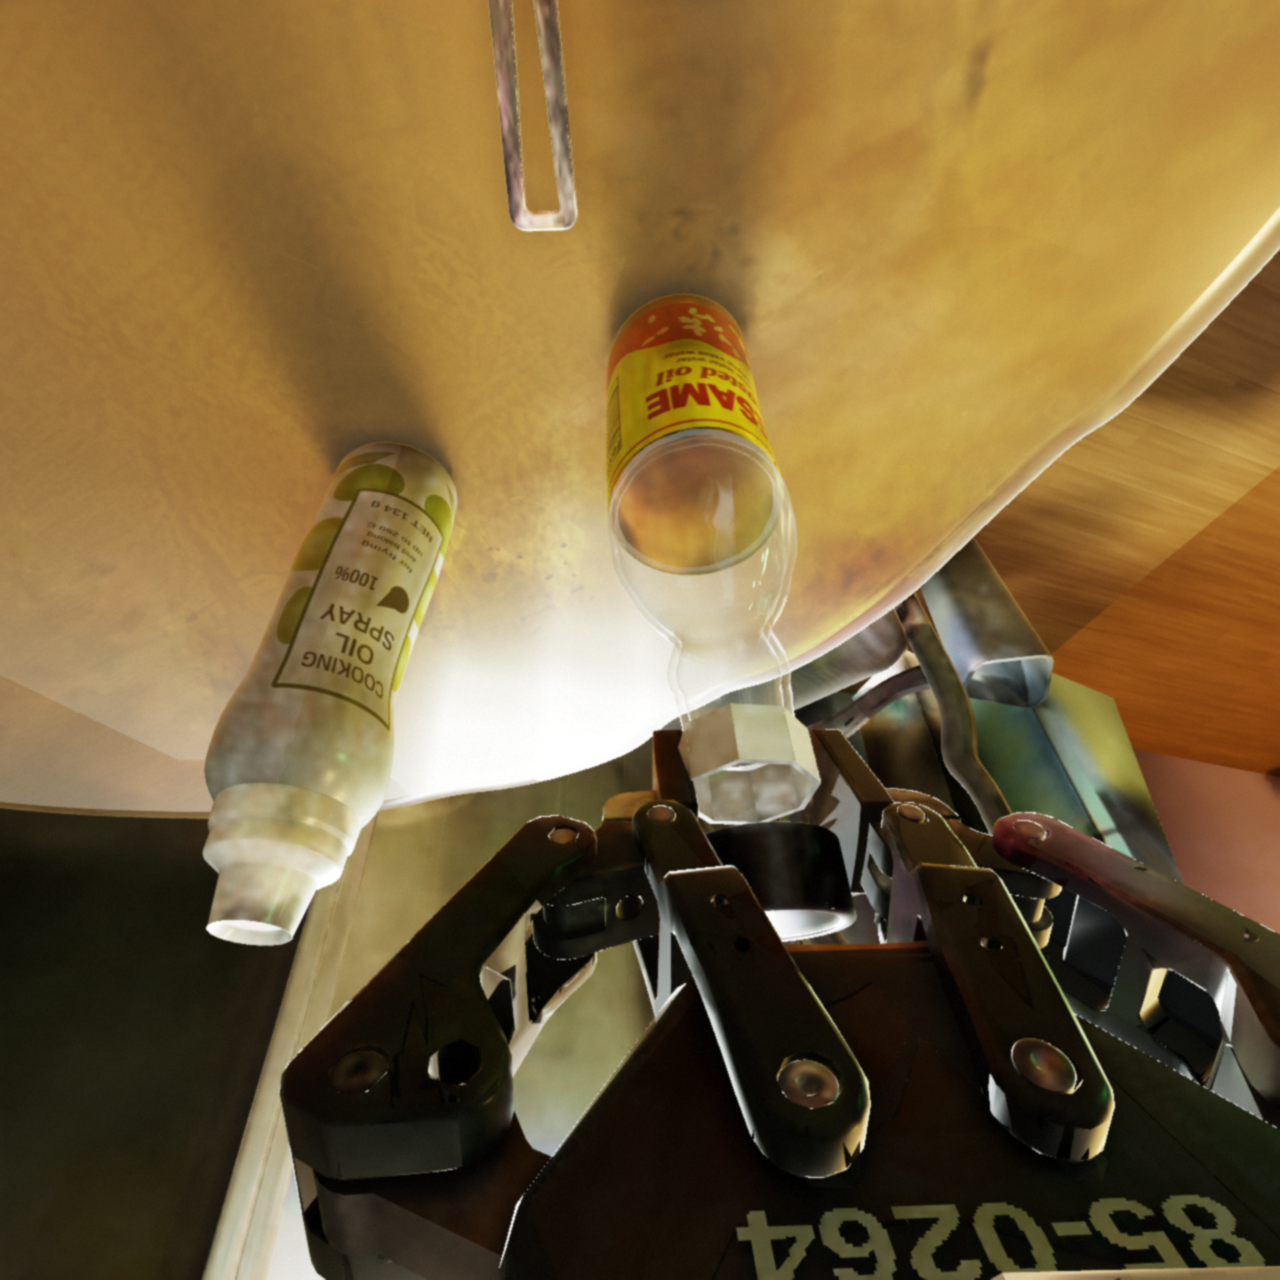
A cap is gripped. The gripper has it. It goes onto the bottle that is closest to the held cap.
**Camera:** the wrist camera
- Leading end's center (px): (758, 846)
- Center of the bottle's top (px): (750, 794)
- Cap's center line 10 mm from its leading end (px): (765, 893)
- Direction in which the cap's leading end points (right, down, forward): [-0.04, -0.82, 0.57]
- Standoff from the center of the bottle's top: 7 mm
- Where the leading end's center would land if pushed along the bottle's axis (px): (753, 818)

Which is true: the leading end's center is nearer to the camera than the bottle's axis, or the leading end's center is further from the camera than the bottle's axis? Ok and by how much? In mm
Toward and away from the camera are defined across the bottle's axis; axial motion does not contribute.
Further, 12 mm

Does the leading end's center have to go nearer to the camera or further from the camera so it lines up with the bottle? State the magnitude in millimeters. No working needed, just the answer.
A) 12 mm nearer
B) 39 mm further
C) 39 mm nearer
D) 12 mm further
A

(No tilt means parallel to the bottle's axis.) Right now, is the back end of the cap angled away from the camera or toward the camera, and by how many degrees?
Away from the camera, 7 degrees

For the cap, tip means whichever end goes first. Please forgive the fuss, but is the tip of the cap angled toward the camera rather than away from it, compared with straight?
Yes

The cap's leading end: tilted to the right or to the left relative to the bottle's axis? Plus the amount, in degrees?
Right, 1 degree
